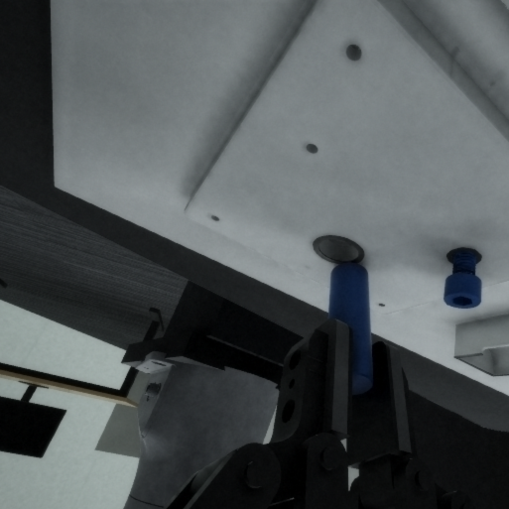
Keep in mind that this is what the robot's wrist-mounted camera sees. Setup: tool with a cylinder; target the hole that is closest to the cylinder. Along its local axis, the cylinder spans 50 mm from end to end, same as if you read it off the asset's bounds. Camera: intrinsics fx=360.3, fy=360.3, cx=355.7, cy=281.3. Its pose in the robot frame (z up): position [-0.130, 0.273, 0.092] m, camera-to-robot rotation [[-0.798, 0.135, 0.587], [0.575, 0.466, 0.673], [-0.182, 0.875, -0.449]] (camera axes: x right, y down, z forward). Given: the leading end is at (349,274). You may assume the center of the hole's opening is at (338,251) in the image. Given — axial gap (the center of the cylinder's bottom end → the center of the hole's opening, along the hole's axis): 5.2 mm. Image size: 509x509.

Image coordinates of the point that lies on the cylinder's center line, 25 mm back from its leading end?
(349,322)

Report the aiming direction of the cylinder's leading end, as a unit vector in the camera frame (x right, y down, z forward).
[-0.02, -0.73, 0.68]

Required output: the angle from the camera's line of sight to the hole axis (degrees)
59.2°

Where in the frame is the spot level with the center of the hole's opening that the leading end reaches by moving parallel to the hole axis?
(351,264)

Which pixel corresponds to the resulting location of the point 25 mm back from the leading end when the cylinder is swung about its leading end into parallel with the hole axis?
(337,330)

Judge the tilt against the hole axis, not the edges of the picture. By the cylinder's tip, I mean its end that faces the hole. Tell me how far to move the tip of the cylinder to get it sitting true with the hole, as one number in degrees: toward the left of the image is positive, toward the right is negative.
-8.9°

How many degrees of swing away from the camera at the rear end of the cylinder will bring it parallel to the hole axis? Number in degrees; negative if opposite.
17.2

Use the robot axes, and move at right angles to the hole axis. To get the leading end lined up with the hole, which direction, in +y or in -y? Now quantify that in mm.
-y, 10.7 mm

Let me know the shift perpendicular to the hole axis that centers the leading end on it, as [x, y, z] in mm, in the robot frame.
[-1.0, -10.7, 0.0]

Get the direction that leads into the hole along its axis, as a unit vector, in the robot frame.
[0.00, 0.00, -1.00]

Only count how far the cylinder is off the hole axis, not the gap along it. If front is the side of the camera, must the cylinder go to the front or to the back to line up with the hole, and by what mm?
To the front, 8.3 mm.

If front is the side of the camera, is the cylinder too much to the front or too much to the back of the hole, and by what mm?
Too much to the back, 8.3 mm.
